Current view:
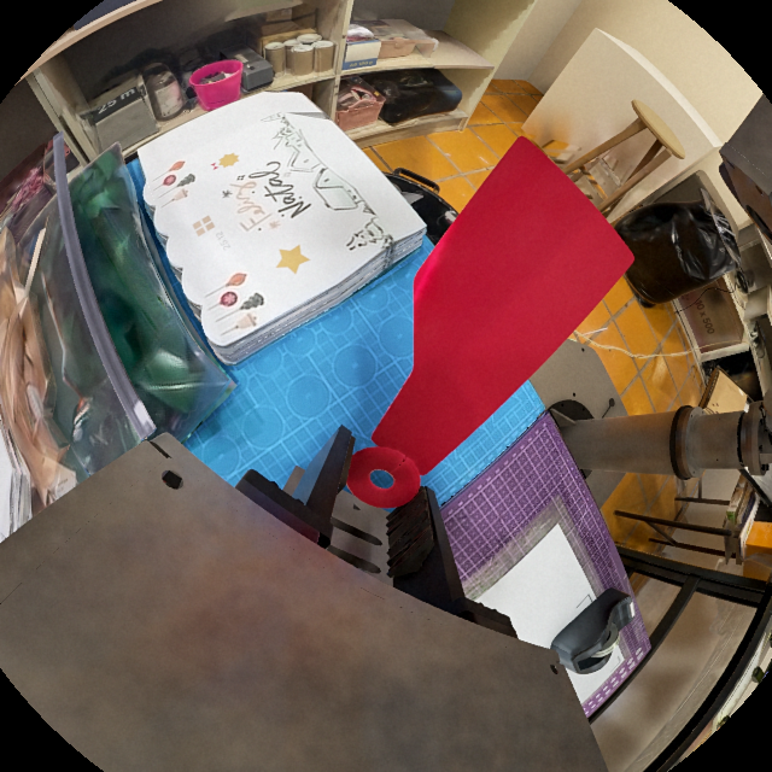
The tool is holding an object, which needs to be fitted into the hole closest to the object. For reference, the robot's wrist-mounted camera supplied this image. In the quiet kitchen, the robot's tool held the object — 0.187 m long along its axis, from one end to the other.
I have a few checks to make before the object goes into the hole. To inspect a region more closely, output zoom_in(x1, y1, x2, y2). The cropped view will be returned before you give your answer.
zoom_in(190, 250, 610, 670)
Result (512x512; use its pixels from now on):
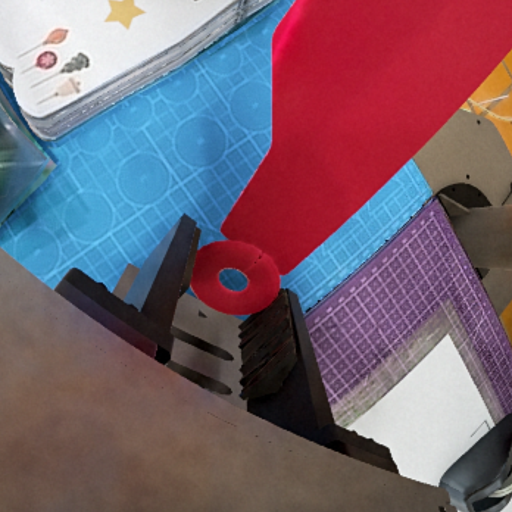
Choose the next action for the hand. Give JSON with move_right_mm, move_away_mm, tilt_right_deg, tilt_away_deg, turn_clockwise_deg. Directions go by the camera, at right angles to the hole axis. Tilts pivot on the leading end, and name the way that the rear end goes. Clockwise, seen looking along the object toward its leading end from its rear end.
{"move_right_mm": 3.0, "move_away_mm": 4.6, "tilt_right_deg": -1, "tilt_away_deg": 5, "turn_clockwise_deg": 0}
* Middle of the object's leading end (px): (212, 308)
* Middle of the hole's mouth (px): (196, 342)
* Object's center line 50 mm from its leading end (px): (275, 223)
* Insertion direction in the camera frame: [-0.50, 0.83, 0.25]
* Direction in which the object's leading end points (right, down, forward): [-0.50, 0.80, 0.33]
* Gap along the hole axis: 24.3 mm
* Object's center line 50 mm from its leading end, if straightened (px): (274, 218)
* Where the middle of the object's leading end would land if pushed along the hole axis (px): (187, 343)
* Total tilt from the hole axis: 5°
